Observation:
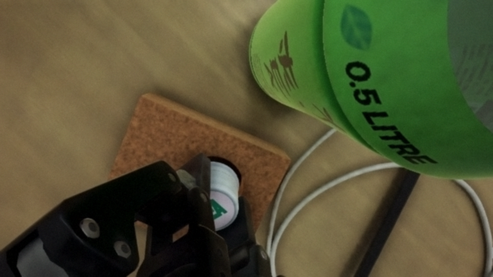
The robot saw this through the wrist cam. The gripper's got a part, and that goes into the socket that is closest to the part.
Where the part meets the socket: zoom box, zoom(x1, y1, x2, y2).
zoom(140, 120, 270, 250)
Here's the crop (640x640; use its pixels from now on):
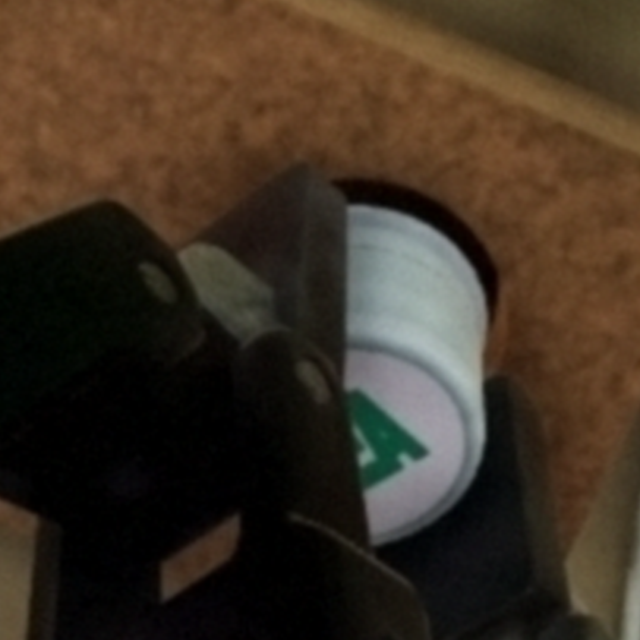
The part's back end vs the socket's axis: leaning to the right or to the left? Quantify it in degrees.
0.6° right
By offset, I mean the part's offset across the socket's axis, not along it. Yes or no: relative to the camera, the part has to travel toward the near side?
No
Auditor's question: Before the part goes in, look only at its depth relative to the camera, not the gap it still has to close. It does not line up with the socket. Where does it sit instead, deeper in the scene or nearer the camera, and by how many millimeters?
Nearer the camera, 2.2 mm
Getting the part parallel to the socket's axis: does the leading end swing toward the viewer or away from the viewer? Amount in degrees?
12.7° away
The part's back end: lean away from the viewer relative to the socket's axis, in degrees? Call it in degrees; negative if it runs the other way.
12.7
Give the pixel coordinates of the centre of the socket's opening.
(353, 327)
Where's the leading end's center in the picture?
(351, 322)
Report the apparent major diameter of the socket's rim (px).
310
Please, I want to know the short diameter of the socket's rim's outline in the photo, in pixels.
289
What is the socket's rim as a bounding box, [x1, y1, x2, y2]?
[196, 178, 506, 469]
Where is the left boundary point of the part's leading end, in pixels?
(213, 318)
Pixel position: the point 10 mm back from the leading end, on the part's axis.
(350, 371)
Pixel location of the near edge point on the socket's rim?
(360, 178)
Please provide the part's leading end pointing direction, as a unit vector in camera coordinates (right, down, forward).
[-0.08, -0.43, 0.90]
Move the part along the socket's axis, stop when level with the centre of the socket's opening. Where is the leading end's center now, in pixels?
(352, 310)
